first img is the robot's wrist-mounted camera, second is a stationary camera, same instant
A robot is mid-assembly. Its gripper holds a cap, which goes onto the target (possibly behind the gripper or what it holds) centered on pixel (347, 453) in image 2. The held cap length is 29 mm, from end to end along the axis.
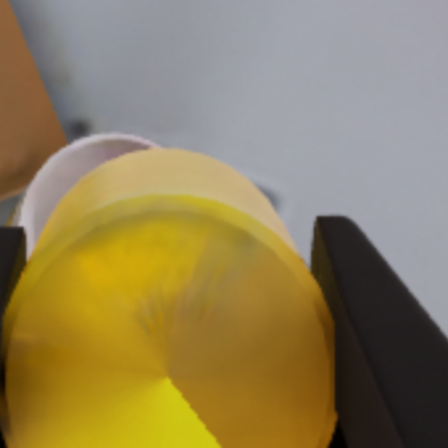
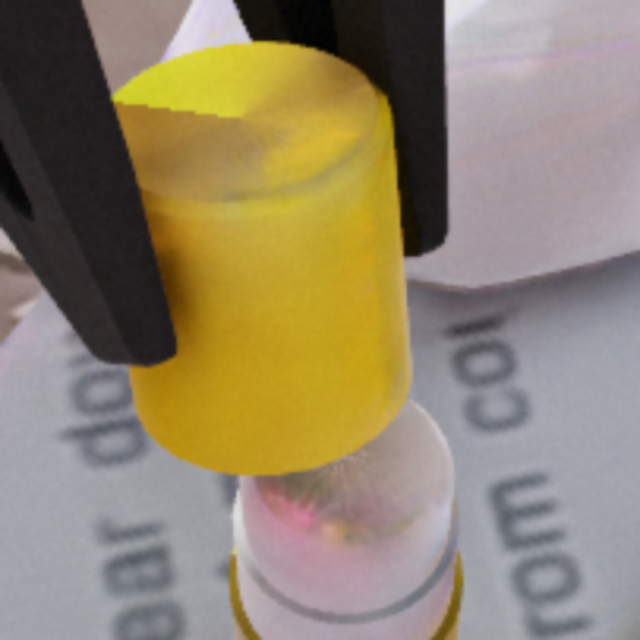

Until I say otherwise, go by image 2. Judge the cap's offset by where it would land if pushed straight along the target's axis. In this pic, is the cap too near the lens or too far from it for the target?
Too far
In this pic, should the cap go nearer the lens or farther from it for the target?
Nearer
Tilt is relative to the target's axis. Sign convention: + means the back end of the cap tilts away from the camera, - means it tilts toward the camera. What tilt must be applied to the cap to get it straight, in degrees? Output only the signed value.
-21
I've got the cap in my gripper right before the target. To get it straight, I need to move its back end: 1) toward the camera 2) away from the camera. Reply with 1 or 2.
1
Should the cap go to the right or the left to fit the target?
It should go to the right.
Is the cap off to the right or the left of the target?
It's off to the left.
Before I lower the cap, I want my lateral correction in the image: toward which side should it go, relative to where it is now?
The right.
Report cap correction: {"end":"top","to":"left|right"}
{"end":"top","to":"right"}
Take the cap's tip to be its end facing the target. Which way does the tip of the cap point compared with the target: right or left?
Right
